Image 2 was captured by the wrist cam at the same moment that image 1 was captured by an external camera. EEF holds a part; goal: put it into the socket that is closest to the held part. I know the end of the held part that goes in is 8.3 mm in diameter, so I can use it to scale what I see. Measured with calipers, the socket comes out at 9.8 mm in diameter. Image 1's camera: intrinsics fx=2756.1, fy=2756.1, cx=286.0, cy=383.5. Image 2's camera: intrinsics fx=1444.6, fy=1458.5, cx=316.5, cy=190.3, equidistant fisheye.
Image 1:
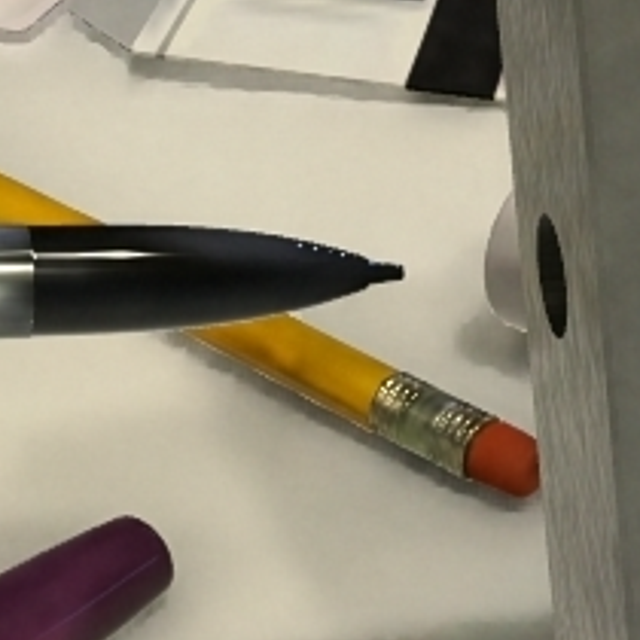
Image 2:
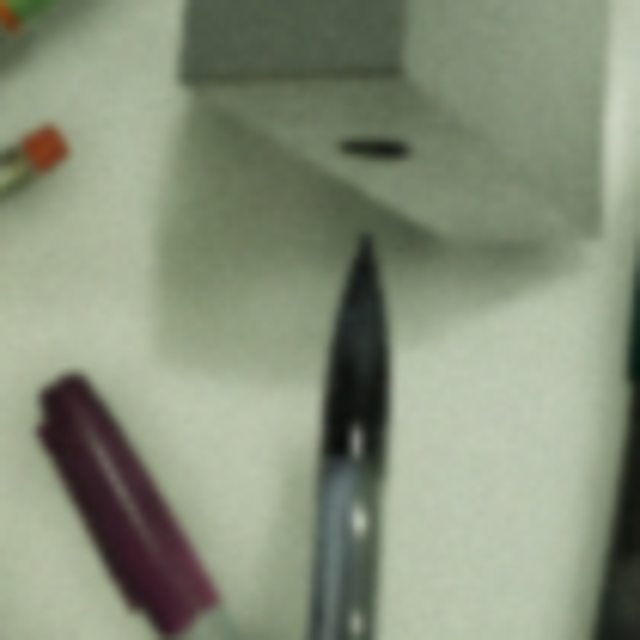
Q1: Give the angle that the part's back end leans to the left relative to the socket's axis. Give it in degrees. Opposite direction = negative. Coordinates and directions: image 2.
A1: -1
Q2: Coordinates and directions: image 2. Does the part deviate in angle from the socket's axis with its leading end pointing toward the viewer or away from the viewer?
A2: Away
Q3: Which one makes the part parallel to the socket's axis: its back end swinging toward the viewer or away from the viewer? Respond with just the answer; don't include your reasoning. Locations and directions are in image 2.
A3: Away
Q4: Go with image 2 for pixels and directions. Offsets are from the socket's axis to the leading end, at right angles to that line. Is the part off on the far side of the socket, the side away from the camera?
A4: No
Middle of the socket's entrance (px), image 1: [551, 276]
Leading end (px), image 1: [402, 272]
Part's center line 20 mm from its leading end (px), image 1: [142, 278]
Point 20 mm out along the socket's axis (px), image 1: [295, 310]
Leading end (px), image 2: [366, 235]
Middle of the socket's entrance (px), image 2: [375, 149]
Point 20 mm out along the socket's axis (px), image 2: [363, 304]
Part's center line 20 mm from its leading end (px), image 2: [357, 393]
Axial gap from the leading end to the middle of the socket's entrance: 12 mm
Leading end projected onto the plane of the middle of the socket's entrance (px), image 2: [373, 145]
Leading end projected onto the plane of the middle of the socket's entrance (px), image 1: [550, 253]
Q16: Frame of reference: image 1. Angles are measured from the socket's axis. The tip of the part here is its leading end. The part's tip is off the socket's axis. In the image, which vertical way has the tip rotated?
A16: Down
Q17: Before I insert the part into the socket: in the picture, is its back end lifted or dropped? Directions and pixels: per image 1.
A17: Lifted
